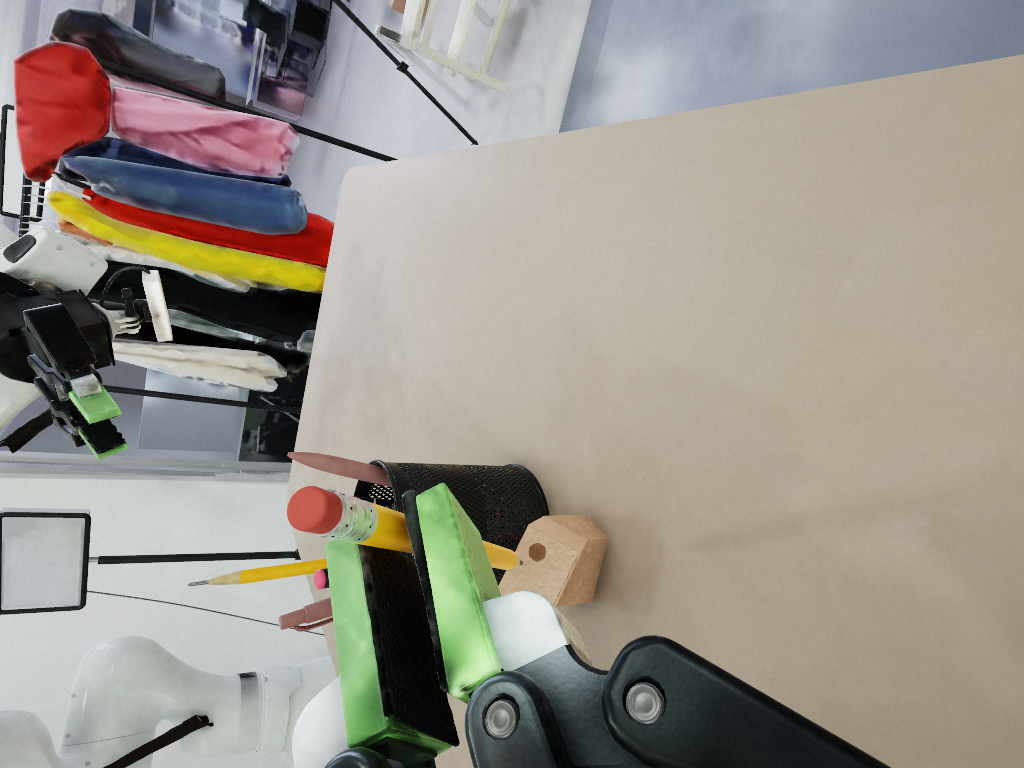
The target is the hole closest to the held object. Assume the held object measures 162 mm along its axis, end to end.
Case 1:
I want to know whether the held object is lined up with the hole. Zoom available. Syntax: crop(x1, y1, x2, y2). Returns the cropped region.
crop(460, 510, 560, 610)
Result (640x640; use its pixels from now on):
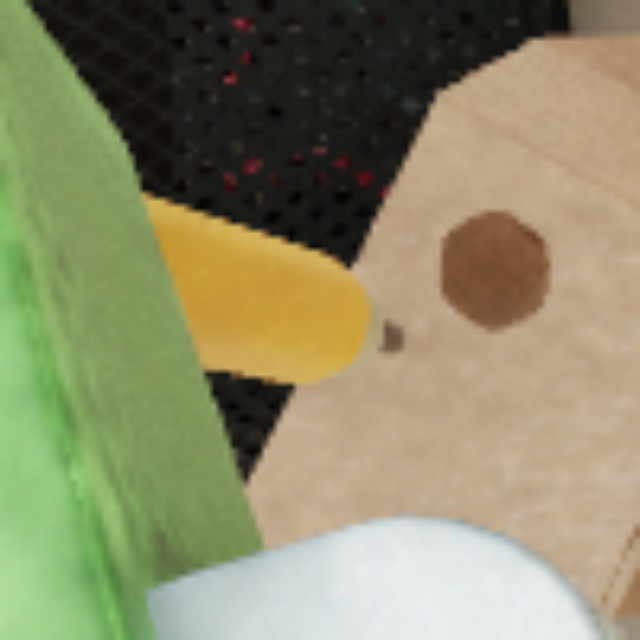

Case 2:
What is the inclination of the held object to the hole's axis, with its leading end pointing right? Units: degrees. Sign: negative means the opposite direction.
0

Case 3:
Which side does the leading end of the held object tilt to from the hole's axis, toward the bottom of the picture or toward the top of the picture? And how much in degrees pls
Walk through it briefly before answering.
Leading end at [394, 339]
50 mm back along its center line: [207, 291]
If it were straight, that would be at [194, 511]
The difference has a component of 215.4 px toward the top of the picture
At about 20.02 px/mm, that's 215.4 / 20.02 = 10.8 mm
Its rear end leans asin(10.8 / 50) = 12° that way, so its leading end points toward the bottom of the picture
Answer: down, 12°

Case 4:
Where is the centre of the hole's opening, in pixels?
[494, 270]

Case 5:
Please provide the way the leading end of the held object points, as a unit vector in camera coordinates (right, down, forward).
[0.21, 0.35, 0.91]

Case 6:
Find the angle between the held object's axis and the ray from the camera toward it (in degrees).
12°

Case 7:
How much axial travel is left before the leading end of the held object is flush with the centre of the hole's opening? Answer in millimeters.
Can't tell exactly when looking along the axis: about 0 to 24 mm. A side view would help.

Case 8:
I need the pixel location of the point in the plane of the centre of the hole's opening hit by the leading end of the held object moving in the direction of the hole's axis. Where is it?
[447, 293]

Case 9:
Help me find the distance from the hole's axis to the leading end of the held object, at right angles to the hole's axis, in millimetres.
3.7 mm
